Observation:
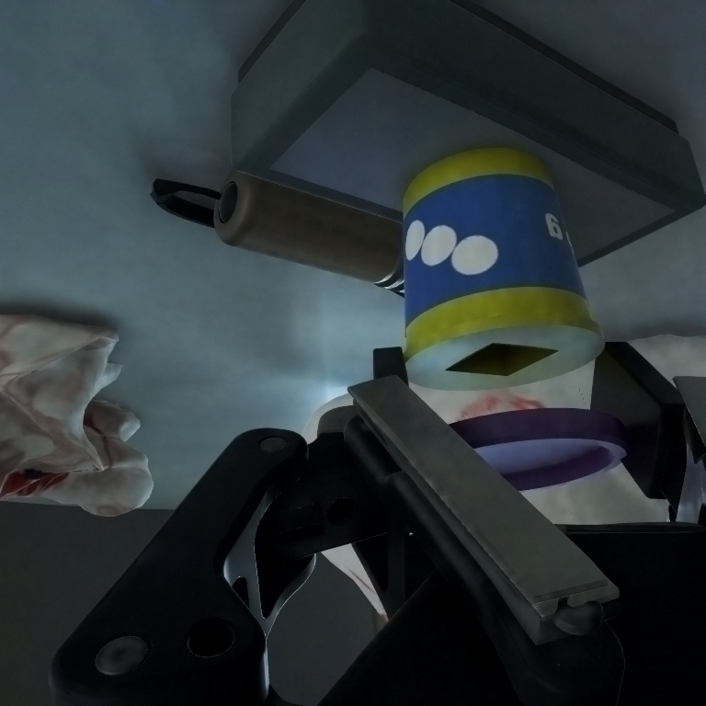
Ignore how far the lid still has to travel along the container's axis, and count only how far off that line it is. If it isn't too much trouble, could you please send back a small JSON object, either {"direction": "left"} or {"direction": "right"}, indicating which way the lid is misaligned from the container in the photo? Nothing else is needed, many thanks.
{"direction": "left"}

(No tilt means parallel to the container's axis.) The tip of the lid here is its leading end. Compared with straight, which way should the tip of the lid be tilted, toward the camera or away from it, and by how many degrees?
Toward the camera, 5°
